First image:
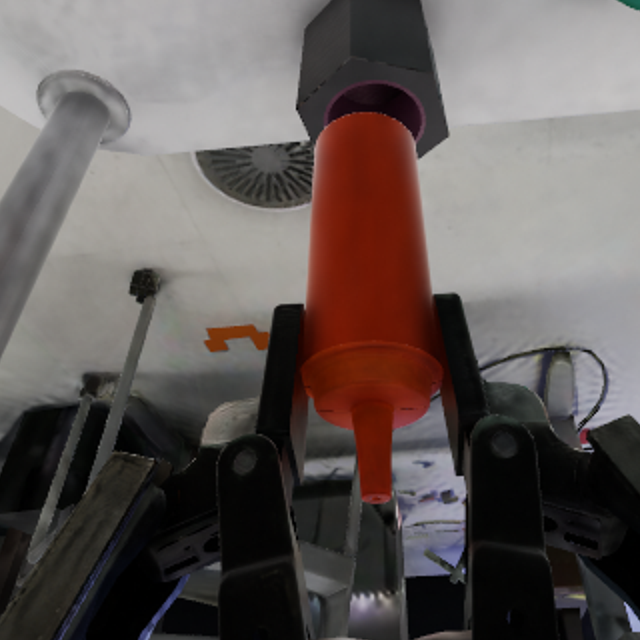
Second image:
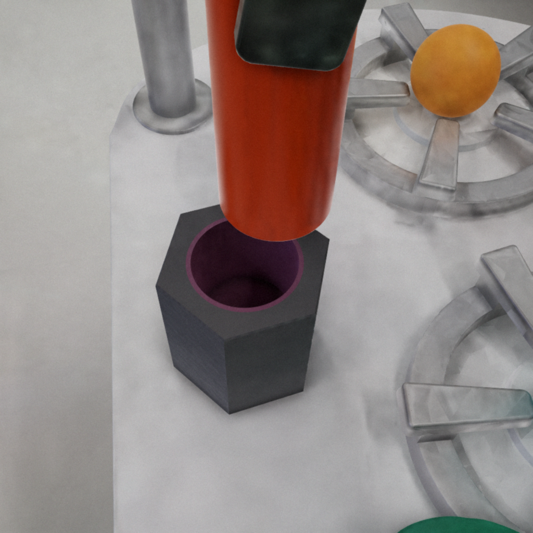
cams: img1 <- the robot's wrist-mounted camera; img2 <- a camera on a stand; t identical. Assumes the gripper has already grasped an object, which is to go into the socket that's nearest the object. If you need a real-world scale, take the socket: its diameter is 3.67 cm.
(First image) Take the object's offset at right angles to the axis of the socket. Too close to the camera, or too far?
Too close.
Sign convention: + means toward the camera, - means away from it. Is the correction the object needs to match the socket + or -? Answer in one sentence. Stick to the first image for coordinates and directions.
The correction is -.
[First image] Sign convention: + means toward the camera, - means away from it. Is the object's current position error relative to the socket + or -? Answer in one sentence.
The error is +.
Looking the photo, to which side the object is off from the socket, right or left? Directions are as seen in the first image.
Left
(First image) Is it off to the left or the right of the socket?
left
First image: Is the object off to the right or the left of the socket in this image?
The left
